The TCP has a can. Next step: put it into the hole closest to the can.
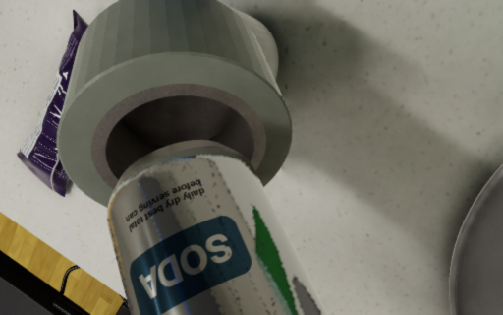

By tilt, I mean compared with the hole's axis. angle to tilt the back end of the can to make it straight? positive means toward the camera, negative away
+12°

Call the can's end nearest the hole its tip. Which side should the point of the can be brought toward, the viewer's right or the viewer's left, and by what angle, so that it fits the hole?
The viewer's right, 14°

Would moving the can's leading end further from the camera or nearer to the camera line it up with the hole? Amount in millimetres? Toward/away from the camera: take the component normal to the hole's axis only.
0.7 mm nearer
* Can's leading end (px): (176, 175)
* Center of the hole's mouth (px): (183, 155)
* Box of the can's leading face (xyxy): [114, 137, 231, 206]
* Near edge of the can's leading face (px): (176, 140)
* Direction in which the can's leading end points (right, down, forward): [-0.41, -0.80, 0.44]
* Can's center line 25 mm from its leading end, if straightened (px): (180, 229)
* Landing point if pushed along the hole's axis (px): (174, 157)
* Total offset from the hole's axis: 3.7 mm
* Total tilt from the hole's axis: 18 deg
